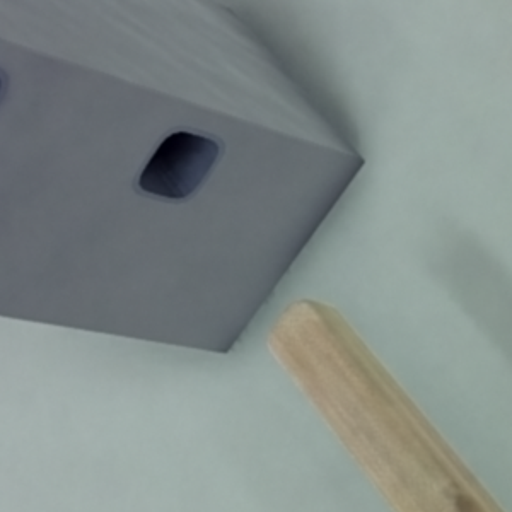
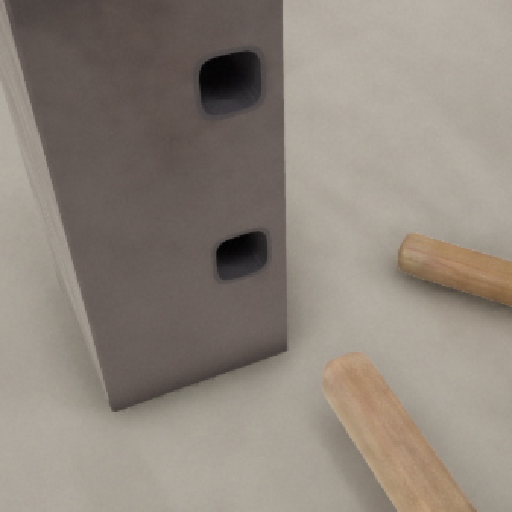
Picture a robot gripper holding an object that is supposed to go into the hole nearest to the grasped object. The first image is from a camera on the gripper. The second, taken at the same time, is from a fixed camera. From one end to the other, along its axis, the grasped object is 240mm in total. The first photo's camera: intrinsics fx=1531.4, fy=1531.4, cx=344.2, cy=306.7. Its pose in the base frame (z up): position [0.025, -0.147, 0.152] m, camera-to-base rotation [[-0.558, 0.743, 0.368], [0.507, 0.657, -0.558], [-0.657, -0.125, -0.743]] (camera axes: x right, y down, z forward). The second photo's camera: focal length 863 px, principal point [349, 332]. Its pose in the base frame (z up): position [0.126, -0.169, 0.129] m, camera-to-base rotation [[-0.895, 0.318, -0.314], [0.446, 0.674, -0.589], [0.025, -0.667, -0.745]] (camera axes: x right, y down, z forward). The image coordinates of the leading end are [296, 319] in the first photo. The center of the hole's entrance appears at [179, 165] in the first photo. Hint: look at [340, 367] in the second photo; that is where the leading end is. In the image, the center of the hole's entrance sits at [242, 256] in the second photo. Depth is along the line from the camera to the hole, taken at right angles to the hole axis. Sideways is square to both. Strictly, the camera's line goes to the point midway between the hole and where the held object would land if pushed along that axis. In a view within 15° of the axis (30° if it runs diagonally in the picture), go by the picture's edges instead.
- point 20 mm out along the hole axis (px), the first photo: [258, 269]
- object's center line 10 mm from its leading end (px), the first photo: [345, 381]
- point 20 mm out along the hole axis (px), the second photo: [292, 335]
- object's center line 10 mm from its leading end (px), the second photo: [374, 417]
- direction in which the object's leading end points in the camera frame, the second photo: [-0.47, -0.67, 0.57]
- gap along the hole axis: 0.0320 m
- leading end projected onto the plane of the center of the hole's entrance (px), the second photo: [252, 233]
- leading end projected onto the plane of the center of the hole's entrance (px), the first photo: [162, 144]
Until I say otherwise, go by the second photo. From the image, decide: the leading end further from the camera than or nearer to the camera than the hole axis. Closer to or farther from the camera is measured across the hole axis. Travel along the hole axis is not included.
nearer
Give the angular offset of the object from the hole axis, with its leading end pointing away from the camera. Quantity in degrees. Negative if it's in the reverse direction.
-1
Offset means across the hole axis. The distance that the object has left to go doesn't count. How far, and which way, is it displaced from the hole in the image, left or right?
3.5 mm right
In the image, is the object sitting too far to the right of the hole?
Yes
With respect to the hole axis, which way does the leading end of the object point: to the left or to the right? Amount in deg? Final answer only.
0 degrees
